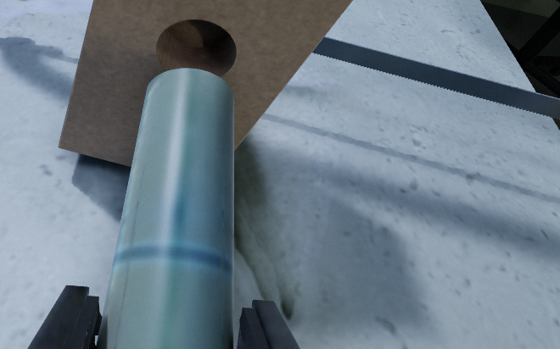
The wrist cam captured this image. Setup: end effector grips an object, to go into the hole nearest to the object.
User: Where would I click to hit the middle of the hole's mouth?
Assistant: [196, 52]
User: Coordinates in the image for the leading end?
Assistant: [190, 96]
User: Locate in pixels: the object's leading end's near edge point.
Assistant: [193, 67]
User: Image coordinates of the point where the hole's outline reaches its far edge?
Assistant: [193, 81]
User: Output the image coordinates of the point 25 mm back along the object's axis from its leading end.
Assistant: [182, 179]
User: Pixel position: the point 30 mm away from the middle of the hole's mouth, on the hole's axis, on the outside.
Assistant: [188, 127]
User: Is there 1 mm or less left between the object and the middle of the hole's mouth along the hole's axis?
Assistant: no
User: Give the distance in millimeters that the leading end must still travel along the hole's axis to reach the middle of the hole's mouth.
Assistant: 19.3 mm
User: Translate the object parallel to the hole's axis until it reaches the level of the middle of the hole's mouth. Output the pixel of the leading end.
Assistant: [194, 52]
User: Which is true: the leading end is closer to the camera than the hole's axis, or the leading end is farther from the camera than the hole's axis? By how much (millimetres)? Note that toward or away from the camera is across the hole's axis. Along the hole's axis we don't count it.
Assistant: 0.2 mm closer
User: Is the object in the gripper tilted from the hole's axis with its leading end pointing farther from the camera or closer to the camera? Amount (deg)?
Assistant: 5° closer
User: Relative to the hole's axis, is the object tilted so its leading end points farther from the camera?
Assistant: no
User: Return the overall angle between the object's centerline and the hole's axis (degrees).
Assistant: 5
